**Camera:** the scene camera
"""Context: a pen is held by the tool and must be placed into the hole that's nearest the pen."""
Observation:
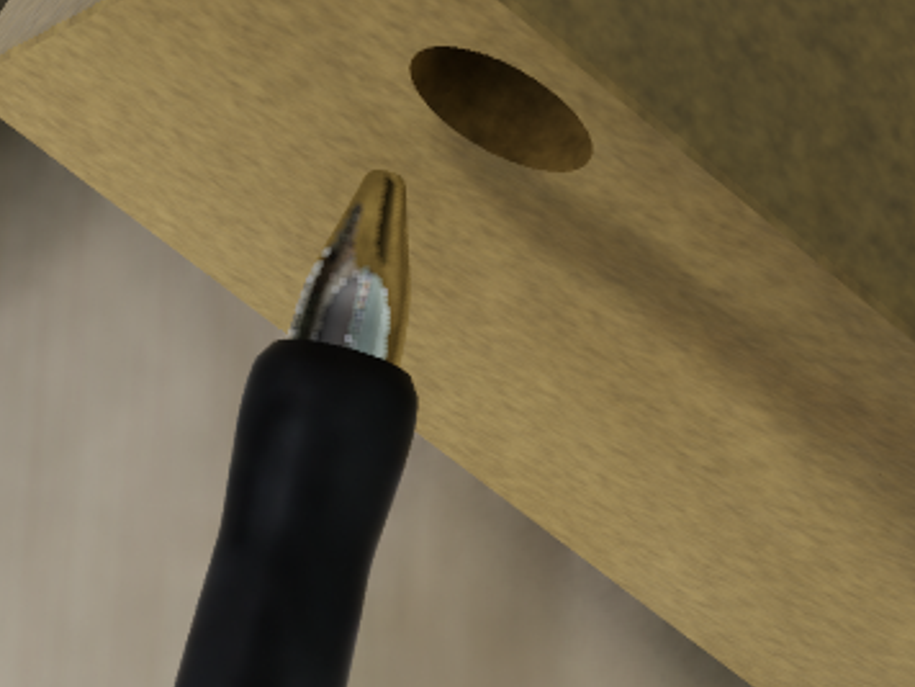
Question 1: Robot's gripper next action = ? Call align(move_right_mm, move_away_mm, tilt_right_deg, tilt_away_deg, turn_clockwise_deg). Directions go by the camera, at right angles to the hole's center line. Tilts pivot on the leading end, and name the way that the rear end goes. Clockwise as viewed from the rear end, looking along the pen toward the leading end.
align(4.6, -7.8, -16, -5, 0)
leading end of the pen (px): [386, 176]
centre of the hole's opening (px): [500, 110]
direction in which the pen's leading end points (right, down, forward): [0.24, -0.92, 0.32]
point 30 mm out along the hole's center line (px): [290, 477]
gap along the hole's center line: 5 mm
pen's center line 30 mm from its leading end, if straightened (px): [176, 536]
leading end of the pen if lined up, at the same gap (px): [465, 171]
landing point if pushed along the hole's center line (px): [420, 117]
